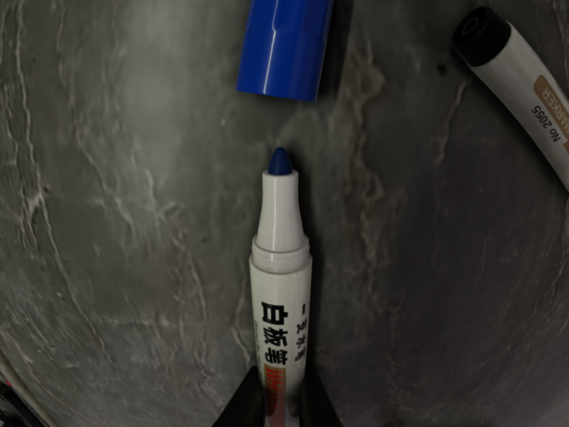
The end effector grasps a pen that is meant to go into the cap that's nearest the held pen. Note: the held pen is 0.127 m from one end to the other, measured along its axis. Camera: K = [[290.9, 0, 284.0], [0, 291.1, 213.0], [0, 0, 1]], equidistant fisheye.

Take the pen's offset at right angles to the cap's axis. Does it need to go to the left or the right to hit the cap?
left
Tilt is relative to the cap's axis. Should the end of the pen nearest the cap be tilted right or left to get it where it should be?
right
